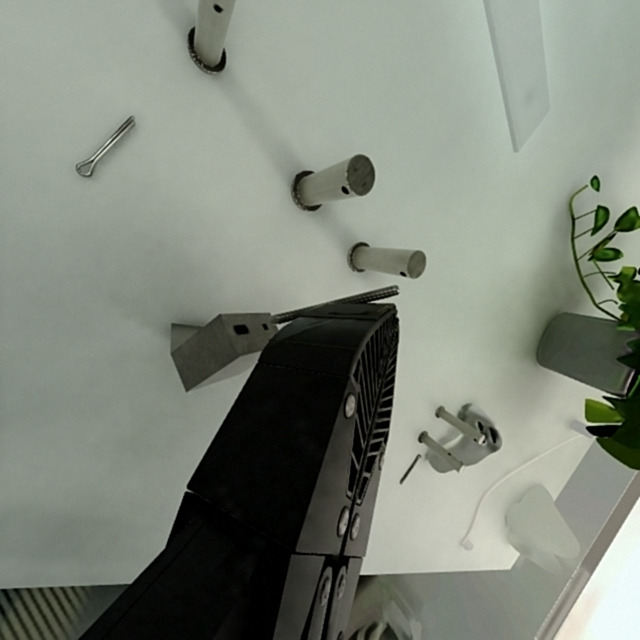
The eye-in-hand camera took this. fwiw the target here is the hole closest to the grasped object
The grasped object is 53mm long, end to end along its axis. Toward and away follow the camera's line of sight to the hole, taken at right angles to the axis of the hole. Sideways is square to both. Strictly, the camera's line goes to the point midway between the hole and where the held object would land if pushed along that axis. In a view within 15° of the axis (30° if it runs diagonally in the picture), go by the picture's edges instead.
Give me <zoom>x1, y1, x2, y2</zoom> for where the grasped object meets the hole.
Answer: <zoom>200, 260, 320, 380</zoom>
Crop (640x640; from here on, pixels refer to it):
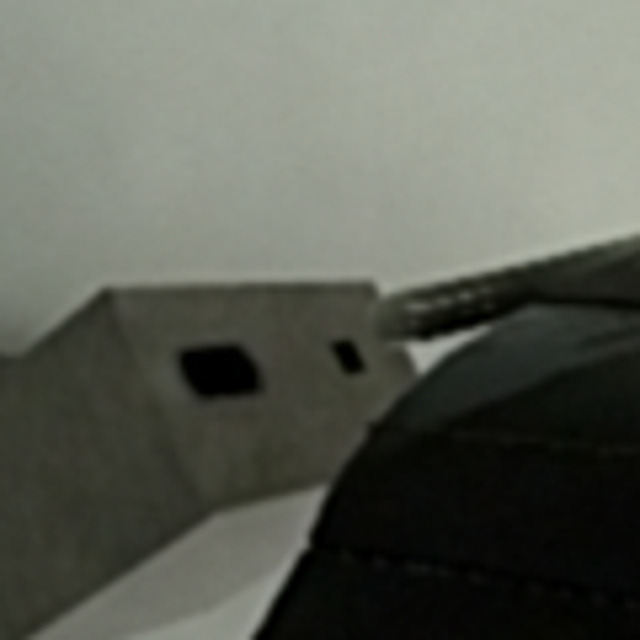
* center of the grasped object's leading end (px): (373, 326)
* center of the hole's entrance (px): (220, 371)
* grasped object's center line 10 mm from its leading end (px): (487, 299)
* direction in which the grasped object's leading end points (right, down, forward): [-0.94, 0.22, 0.26]
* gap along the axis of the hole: 17 mm
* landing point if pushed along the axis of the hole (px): (227, 429)
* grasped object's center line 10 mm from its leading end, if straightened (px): (465, 262)

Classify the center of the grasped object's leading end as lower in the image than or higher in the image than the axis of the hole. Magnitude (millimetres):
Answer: 4 mm lower

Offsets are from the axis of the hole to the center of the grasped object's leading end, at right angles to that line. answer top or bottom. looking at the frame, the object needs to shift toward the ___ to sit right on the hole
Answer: top

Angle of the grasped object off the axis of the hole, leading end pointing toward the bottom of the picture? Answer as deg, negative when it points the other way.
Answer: -19

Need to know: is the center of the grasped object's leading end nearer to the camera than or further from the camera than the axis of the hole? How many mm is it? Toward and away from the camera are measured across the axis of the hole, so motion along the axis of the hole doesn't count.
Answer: 4 mm nearer

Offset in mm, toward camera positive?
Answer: 4 mm
